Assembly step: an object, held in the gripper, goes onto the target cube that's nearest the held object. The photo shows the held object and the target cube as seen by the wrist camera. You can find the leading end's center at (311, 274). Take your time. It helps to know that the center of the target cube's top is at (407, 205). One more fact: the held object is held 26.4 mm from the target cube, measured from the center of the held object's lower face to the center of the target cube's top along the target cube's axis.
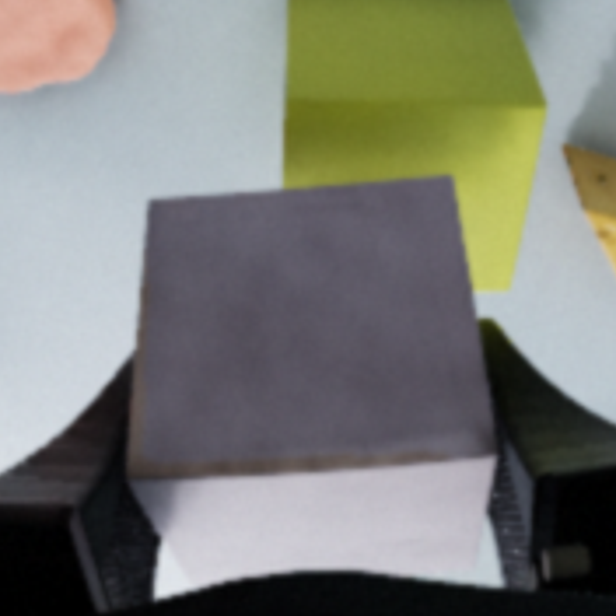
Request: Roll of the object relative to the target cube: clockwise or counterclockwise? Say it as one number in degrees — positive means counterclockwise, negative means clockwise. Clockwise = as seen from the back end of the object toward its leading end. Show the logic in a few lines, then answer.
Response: Across its leading end, its midline runs from (175, 283) to (449, 262)
Matched to the target cube, that would run from (172, 274) to (448, 271)
So it's rolled about 7° counterclockwise
So: 7
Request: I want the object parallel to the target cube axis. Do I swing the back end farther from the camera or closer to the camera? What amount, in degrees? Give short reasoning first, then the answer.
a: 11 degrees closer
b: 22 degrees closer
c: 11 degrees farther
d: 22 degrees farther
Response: Leading end at (311, 274)
50 mm back along its center line: (320, 488)
If it were straight, that would be at (312, 463)
The difference has a component of 30.1 px farther from the camera
At about 3.06 px/mm, that's 30.1 / 3.06 = 9.8 mm
Its back end leans asin(9.8 / 50) = 11° that way, so its leading end points closer to the camera
So: a
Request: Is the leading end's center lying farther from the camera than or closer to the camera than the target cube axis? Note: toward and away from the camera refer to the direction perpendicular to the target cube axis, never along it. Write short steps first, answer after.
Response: Leading end at (311, 274), target cube at (407, 205)
Gap along the axis ≈ 26.4 mm
Pushed straight on, it lands at (310, 197)
Its miss has a component of 15.3 px closer to the camera
Scale that way ≈ 3.25 px/mm
Offset = 15.3 / 3.25 = 4.7 mm
So: closer
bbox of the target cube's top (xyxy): [279, 98, 550, 294]
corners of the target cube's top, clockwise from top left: (283, 98), (550, 103), (511, 294), (279, 293)
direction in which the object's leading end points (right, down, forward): [-0.02, -0.67, 0.74]
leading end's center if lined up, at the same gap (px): (417, 282)
